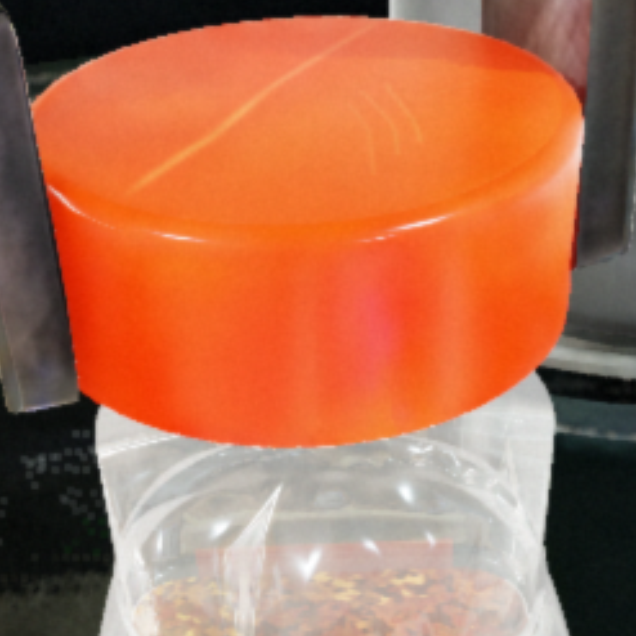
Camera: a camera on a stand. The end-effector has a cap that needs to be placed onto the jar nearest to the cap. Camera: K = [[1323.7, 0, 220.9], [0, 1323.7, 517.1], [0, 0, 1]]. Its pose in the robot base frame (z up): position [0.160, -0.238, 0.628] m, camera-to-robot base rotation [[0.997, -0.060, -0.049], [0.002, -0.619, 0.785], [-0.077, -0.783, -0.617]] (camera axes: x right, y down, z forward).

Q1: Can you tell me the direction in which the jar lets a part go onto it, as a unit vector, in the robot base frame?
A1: [0.00, 0.00, -1.00]

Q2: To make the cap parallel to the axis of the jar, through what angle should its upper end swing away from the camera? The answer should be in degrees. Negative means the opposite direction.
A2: 0.5

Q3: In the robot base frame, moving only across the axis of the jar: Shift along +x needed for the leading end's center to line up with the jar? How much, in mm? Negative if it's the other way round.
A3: 1.5

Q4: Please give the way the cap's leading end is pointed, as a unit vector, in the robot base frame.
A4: [-0.01, 0.01, -1.00]

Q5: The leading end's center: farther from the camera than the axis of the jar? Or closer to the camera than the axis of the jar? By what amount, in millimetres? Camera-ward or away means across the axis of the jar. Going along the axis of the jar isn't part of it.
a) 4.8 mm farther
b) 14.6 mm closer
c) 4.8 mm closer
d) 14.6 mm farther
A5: a

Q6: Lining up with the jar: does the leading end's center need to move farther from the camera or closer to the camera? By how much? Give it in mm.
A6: 4.8 mm closer

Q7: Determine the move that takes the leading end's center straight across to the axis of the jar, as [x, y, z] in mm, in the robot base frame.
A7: [1.5, -4.9, 0.0]

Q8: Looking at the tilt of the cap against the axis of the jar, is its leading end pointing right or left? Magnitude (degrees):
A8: 0.5° left
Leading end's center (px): [301, 301]
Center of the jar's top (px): [321, 410]
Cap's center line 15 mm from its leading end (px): [297, 170]
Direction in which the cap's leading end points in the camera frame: [0.07, 0.78, 0.63]
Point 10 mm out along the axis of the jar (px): [318, 331]
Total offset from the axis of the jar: 5.1 mm
